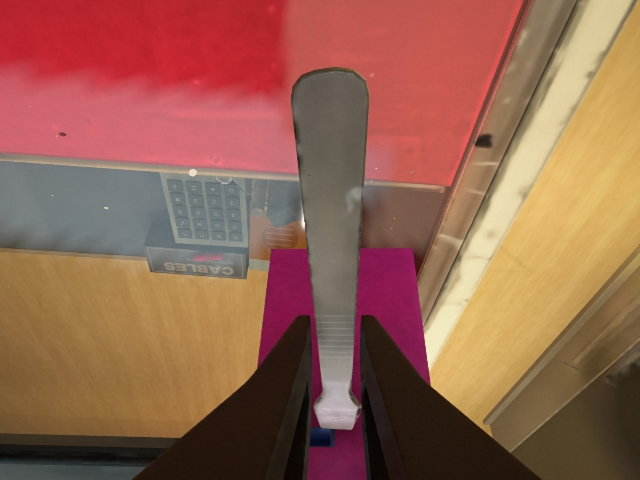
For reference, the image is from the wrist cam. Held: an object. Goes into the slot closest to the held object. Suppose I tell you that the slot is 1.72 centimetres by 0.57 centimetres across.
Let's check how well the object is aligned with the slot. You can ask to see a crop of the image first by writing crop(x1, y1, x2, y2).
crop(230, 270, 440, 480)
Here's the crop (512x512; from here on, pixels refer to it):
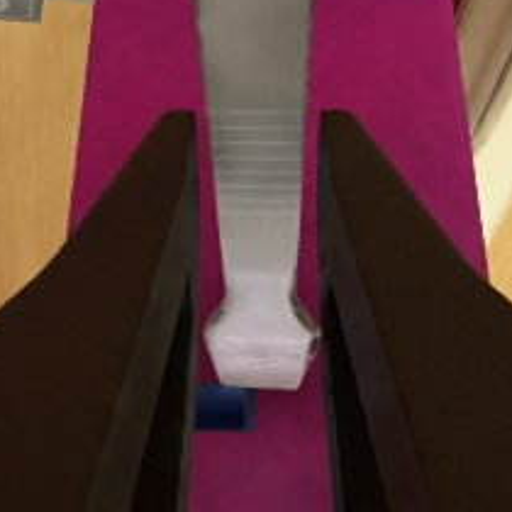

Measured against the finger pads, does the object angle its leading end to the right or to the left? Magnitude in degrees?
0°

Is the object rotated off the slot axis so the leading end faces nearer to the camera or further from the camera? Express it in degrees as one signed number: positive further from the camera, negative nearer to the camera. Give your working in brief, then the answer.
Leading end at [260, 386]
50 mm back along its center line: [255, 191]
If it were straight, that would be at [255, 197]
The difference has a component of 6.3 px further from the camera
At about 9.17 px/mm, that's 6.3 / 9.17 = 0.7 mm
Its back end leans asin(0.7 / 50) = 1° that way, so its leading end points nearer to the camera
So: -1

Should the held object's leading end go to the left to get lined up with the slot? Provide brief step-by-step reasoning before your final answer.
Leading end at [260, 386], slot at [182, 406]
Gap along the axis ≈ 7.8 mm
Pushed straight in, it lands at [261, 407]
Its miss has a component of 78.9 px to the right
Scale that way ≈ 7.41 px/mm
Offset = 78.9 / 7.41 = 10.6 mm
So: yes

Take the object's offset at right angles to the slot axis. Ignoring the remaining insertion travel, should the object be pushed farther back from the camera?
Yes.

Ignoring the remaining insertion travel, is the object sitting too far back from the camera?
No.

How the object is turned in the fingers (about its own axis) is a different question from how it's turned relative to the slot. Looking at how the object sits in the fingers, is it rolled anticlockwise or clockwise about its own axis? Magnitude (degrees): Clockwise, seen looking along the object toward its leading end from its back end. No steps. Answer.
1° clockwise

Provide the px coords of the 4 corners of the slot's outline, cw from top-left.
[120, 384], [245, 386], [245, 428], [116, 427]

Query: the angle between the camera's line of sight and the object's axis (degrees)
21

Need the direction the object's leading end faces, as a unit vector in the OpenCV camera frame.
[0.04, 0.67, 0.74]

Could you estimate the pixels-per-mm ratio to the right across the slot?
7.4

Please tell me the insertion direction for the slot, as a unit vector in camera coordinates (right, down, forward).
[0.04, 0.66, 0.75]

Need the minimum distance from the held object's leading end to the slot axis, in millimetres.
10.7
